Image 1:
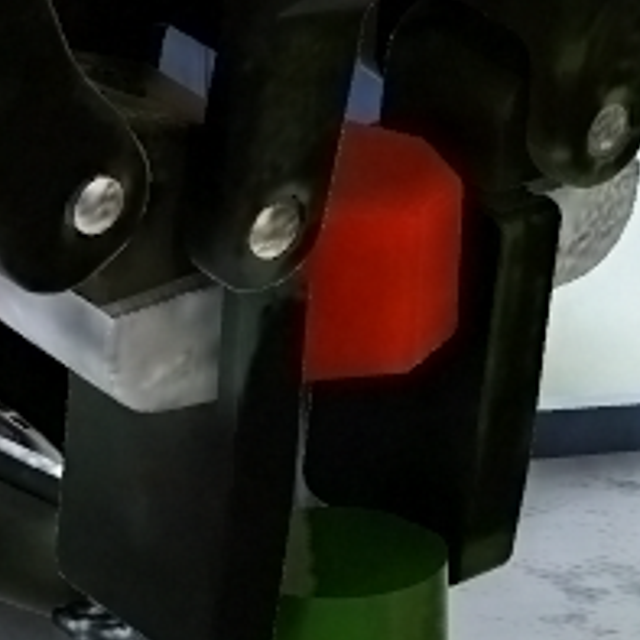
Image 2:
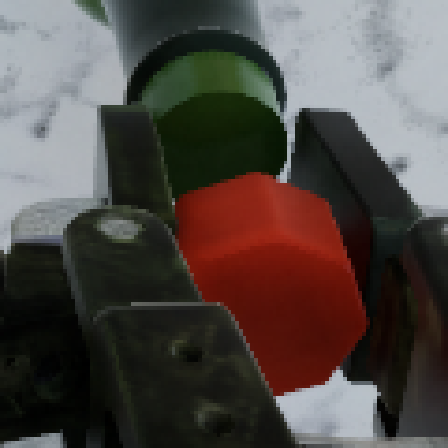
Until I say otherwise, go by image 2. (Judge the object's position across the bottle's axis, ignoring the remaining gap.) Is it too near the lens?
No
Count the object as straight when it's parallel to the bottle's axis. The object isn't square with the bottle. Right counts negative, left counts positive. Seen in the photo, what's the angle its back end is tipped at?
-2.0°
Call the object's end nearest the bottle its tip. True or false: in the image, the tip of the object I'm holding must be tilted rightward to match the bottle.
True
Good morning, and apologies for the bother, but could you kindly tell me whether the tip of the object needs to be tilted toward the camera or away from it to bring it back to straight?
Toward
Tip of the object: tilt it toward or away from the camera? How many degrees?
Toward, 5.5°
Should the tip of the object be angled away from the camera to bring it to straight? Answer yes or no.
no
